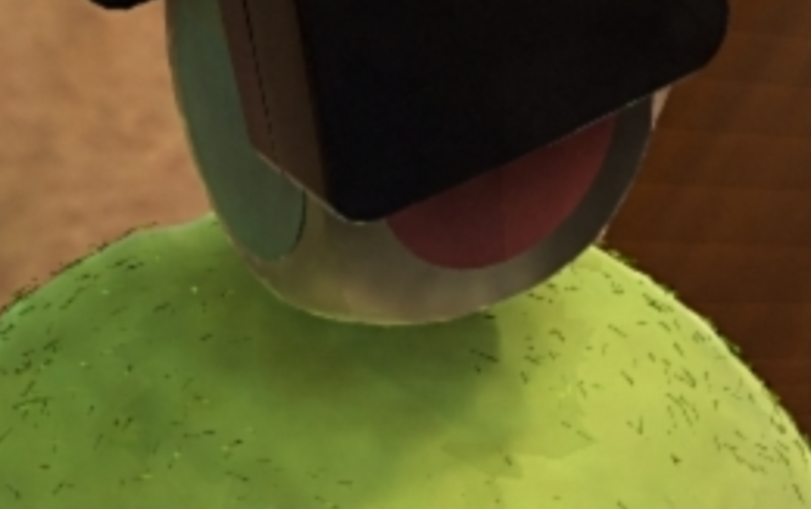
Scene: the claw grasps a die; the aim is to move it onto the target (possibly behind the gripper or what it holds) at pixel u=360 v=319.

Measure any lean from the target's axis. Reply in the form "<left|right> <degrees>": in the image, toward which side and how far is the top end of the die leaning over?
left 7
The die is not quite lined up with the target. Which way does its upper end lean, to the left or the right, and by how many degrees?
To the left, 7°
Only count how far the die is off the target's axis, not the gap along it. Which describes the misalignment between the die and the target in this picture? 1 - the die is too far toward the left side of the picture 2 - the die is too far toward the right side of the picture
2
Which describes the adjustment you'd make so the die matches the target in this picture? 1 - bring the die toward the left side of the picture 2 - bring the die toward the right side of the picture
1
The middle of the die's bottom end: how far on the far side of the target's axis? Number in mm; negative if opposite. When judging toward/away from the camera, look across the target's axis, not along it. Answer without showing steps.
0.2
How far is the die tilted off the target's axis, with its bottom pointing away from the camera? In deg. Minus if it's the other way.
-8
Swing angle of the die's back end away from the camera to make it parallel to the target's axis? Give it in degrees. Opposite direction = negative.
-8
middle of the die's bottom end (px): x=409, y=221
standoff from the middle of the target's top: 6.5 mm
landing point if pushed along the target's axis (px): x=403, y=318
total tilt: 11°
